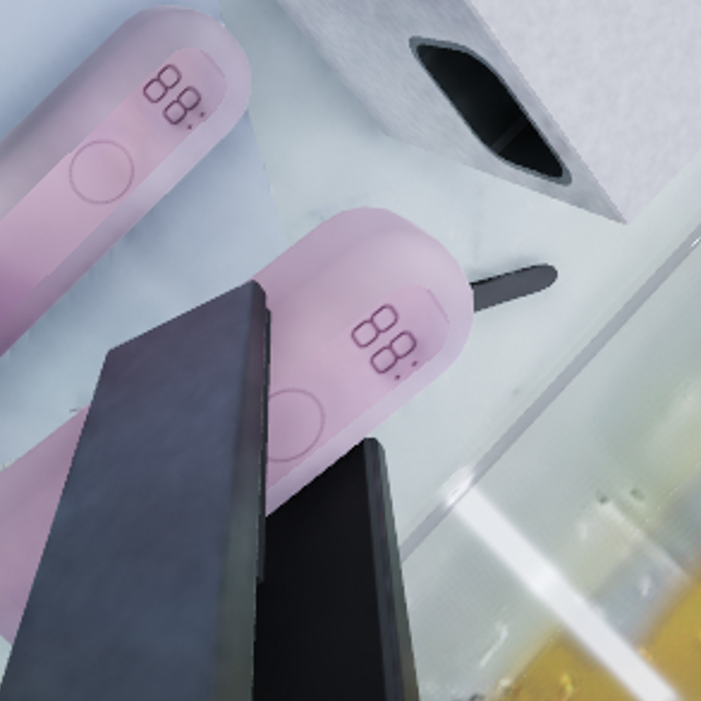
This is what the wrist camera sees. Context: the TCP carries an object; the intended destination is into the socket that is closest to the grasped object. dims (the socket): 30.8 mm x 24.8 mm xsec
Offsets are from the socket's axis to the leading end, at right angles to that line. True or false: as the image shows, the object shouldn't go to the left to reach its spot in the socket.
False

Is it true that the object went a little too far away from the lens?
Yes

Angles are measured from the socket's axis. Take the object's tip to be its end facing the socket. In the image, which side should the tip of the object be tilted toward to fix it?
Left
